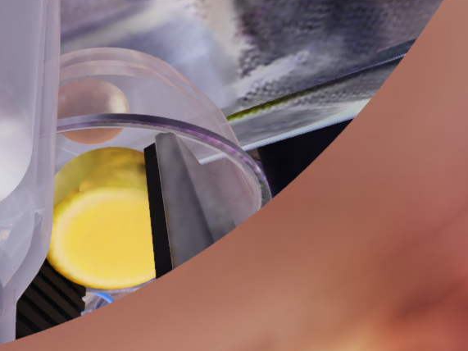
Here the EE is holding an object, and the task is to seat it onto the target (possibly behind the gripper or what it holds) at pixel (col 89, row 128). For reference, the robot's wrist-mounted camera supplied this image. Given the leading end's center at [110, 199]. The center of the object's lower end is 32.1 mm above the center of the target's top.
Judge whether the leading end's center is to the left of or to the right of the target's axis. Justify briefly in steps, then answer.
Leading end at [110, 199], target at [89, 128]
Gap along the axis ≈ 32.1 mm
Pushed straight on, it lands at [107, 106]
Its miss has a component of 18.5 px to the right
Scale that way ≈ 3.37 px/mm
Offset = 18.5 / 3.37 = 5.5 mm
=> right
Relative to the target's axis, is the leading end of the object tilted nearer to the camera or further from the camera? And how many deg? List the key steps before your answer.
If it were straight, the object would be seen about 56° from end-on
It's seen about 41° from end-on
Its tail end leans 56 - 41 = 15° nearer to the camera, so its leading end points further from the camera
=> further, 15°
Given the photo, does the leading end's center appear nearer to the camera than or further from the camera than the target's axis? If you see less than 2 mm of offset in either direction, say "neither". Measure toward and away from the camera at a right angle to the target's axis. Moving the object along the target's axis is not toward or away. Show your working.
Leading end at [110, 199], target at [89, 128]
Gap along the axis ≈ 32.1 mm
Pushed straight on, it lands at [107, 106]
Its miss has a component of 21.1 px nearer to the camera
Scale that way ≈ 2.35 px/mm
Offset = 21.1 / 2.35 = 9.0 mm
=> nearer
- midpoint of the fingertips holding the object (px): [113, 210]
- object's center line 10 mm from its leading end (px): [112, 229]
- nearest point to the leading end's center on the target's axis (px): [89, 219]
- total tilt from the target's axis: 15°
